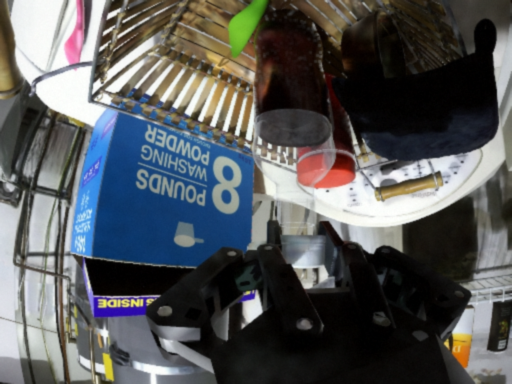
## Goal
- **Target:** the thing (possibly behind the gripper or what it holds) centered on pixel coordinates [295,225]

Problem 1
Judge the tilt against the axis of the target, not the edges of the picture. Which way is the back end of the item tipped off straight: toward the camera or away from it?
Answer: The back end is tipped away from the camera.
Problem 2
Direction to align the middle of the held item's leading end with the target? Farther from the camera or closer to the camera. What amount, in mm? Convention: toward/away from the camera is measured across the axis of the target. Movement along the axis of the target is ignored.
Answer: Can't tell exactly from this view: somewhere between 3.0 mm farther and 23.0 mm farther. A closer look or another angle would help.
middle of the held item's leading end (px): [301, 235]
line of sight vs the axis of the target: 82°
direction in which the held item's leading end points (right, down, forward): [0.04, -0.98, 0.20]
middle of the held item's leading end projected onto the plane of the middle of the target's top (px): [301, 223]
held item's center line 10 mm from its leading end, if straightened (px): [301, 251]
